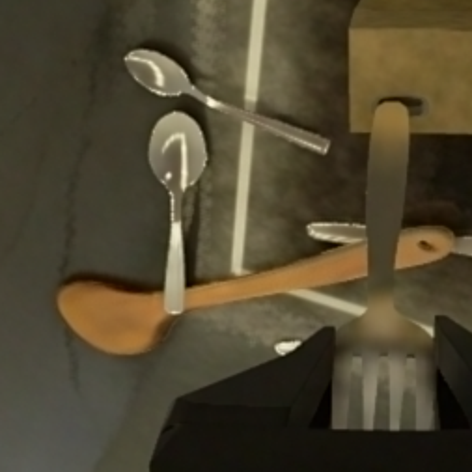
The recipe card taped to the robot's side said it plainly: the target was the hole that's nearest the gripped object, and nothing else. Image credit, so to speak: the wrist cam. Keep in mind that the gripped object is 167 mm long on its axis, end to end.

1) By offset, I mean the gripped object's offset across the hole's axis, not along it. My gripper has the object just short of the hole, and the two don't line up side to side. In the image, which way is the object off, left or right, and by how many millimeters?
Left, 3 mm
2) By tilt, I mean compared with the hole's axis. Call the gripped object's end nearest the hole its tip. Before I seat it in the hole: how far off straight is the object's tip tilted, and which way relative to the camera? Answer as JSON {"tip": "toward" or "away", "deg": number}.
{"tip": "toward", "deg": 13}
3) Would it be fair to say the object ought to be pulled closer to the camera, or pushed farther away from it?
pushed
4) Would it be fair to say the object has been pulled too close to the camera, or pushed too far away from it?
pulled
